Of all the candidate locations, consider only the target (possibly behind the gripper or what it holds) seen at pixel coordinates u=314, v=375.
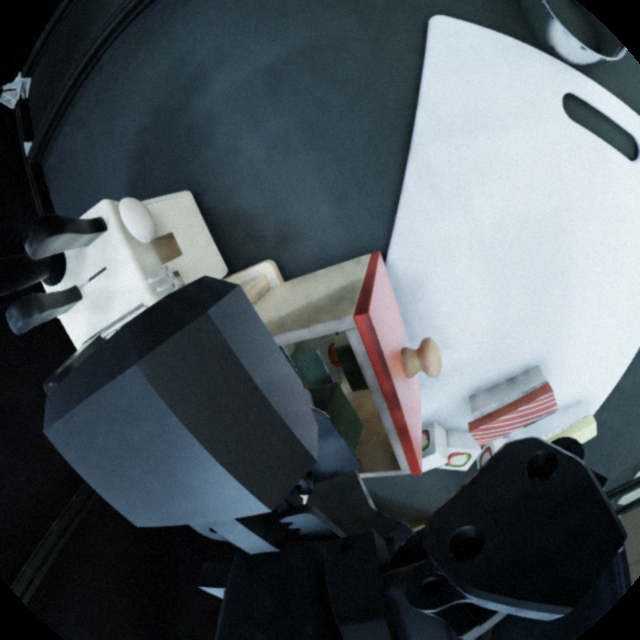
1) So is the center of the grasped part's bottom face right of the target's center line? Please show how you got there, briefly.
Leading end at (325, 408), target at (314, 375)
Gap along the axis ≈ 25.9 mm
Pushed straight on, it lands at (334, 381)
Its miss has a component of 20.8 px right
Scale that way ≈ 1.5 px/mm
Offset = 20.8 / 1.5 = 13.9 mm
Answer: Yes
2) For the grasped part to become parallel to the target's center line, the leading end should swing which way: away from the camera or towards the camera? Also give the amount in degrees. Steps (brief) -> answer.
Leading end at (325, 408)
10 mm back along its center line: (320, 420)
If it were straight, that would be at (321, 421)
The difference has a component of 0.4 px away from the camera
At about 1.08 px/mm, that's 0.4 / 1.08 = 0.4 mm
Its tail end leans asin(0.4 / 10) = 2° that way, so its leading end points towards the camera
Answer: 2° away
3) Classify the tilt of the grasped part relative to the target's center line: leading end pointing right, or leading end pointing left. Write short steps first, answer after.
Leading end at (325, 408)
10 mm back along its center line: (320, 420)
If it were straight, that would be at (321, 421)
The difference has a component of 1.4 px left
At about 1.75 px/mm, that's 1.4 / 1.75 = 0.8 mm
Its tail end leans asin(0.8 / 10) = 5° that way, so its leading end points right
Answer: Right
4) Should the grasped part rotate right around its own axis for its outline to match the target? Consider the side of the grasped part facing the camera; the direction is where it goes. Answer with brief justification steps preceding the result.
Across its leading end, its midline runs from (301, 411) to (352, 404)
Matched to the target, that would run from (300, 410) to (353, 406)
So it's rolled about 5° left
Answer: Yes
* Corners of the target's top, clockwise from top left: (288, 357), (317, 350), (339, 393), (312, 397)
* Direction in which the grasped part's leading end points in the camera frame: [0.33, -0.48, 0.81]
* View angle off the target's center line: 43°
